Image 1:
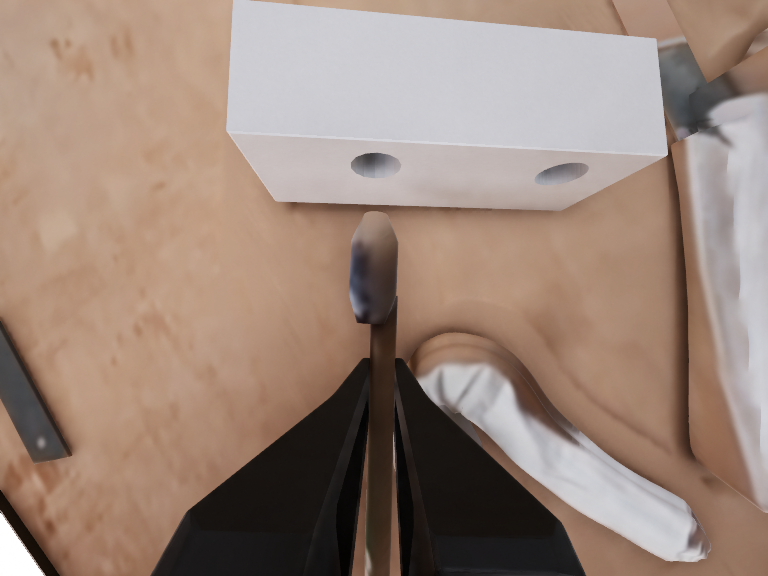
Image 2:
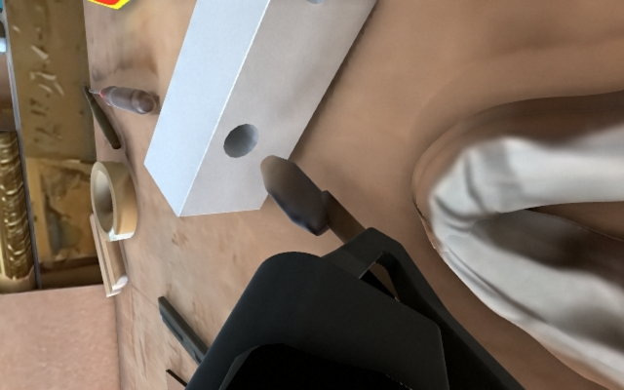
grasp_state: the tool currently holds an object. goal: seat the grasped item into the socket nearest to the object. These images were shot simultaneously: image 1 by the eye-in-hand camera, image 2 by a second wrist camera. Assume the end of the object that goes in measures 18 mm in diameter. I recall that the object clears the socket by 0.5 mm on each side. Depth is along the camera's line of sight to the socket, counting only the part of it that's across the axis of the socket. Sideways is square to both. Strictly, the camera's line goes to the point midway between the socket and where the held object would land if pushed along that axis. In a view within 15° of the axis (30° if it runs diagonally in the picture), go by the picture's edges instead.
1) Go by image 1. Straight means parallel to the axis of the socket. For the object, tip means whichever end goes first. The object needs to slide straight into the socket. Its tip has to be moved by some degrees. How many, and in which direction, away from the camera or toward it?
2 degrees, away from the camera.
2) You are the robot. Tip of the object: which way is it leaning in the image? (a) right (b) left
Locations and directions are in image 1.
a
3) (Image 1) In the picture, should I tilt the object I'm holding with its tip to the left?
Yes
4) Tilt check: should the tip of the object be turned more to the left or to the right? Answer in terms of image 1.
left
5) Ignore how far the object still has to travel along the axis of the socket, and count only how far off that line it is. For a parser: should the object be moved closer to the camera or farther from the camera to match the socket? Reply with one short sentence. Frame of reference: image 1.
It should be moved closer to the camera.
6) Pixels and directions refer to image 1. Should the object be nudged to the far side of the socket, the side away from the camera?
No
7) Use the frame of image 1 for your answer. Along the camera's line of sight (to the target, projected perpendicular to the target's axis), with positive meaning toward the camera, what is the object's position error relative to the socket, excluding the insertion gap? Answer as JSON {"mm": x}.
{"mm": -4}
